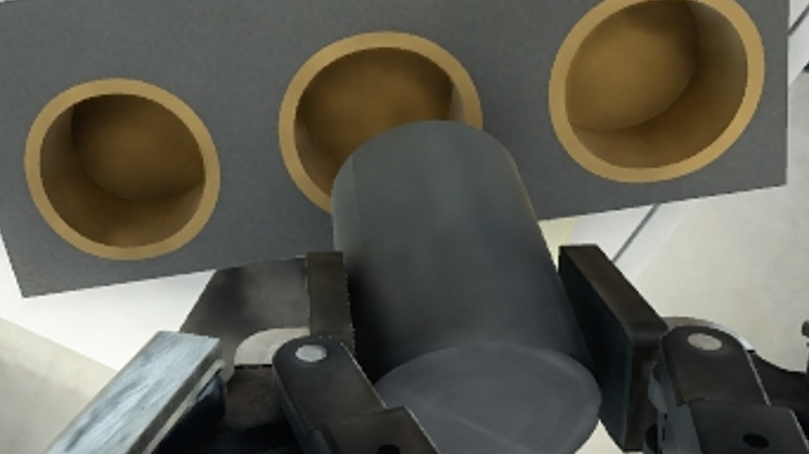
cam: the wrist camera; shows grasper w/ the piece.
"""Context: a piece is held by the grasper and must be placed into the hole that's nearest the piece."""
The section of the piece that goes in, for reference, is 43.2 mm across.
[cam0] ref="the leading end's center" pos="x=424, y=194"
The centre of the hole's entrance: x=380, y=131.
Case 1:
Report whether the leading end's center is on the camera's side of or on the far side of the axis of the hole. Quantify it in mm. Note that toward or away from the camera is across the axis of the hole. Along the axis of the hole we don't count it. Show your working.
Leading end at x=424, y=194, hole at x=380, y=131
Gap along the axis ≈ 25.5 mm
Pushed straight in, it lands at x=414, y=153
Its miss has a component of 28.3 px away from the camera
Scale that way ≈ 3.65 px/mm
Offset = 28.3 / 3.65 = 7.8 mm
Answer: Far side, 7.8 mm
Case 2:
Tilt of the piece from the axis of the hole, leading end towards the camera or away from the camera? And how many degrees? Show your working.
If it were straight, the piece would be seen about 25° from end-on
It's seen about 41° from end-on
Its back end leans 41 - 25 = 16° away from the camera, so its leading end points towards the camera
Answer: Towards, 16 deg
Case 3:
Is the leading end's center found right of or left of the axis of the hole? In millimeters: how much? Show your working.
Leading end at x=424, y=194, hole at x=380, y=131
Gap along the axis ≈ 25.5 mm
Pushed straight in, it lands at x=414, y=153
Its miss has a component of 29.1 px right
Scale that way ≈ 3.94 px/mm
Offset = 29.1 / 3.94 = 7.4 mm
Answer: Right, 7.4 mm
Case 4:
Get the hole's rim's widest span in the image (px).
174 px
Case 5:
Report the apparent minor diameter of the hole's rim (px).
160 px
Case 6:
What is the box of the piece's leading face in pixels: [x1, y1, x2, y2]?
[331, 117, 518, 261]
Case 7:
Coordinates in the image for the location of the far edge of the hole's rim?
x=396, y=209
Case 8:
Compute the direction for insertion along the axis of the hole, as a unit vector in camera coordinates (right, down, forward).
[0.04, -0.36, 0.93]
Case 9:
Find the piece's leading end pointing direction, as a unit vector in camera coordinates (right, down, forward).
[-0.02, -0.61, 0.80]
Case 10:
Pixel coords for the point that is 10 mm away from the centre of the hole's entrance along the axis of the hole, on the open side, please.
x=382, y=145
